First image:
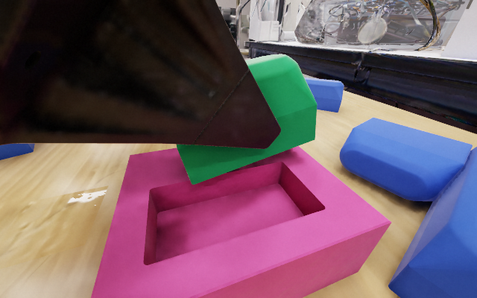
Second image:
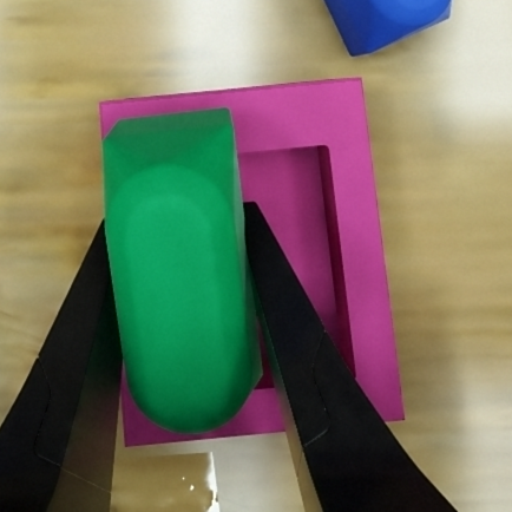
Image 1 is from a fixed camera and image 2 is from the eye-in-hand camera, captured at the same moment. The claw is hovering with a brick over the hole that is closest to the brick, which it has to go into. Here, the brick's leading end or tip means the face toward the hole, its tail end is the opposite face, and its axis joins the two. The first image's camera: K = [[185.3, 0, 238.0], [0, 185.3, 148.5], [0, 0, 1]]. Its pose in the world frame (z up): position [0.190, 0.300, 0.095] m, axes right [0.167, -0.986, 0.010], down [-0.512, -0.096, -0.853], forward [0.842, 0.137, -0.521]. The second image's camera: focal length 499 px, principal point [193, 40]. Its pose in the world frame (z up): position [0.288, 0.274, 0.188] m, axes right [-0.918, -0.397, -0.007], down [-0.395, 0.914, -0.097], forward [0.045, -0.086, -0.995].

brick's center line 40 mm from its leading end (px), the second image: [177, 315]
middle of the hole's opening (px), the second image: [284, 265]
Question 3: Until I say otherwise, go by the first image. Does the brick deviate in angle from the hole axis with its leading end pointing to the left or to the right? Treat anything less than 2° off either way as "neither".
right
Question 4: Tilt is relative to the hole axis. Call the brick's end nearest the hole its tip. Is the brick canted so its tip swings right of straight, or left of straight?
Right
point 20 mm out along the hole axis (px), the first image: [233, 158]
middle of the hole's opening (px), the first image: [233, 198]
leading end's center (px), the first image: [246, 145]
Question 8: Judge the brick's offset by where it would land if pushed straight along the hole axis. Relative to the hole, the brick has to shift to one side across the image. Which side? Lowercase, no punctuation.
left
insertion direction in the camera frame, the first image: [-0.01, 0.85, 0.52]
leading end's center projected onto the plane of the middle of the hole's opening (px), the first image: [245, 157]
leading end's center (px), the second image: [187, 225]
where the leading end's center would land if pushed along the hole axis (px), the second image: [187, 218]
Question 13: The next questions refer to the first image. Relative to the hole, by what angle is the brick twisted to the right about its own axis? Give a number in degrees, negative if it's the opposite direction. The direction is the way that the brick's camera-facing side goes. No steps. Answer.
1
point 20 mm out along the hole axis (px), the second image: [298, 293]
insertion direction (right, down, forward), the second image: [0.01, 0.10, 1.00]
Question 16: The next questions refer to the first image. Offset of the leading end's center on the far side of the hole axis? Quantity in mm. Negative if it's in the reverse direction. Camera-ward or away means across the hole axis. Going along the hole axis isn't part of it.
30.7
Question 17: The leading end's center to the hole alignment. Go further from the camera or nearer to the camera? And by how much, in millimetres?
nearer, 30.7 mm
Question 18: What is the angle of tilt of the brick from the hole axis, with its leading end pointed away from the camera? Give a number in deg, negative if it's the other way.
1
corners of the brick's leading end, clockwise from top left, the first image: [184, 151], [282, 119], [316, 139], [191, 185]
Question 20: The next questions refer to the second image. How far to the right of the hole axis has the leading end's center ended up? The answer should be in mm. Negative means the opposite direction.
-24.2
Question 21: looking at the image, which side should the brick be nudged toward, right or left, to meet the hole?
right
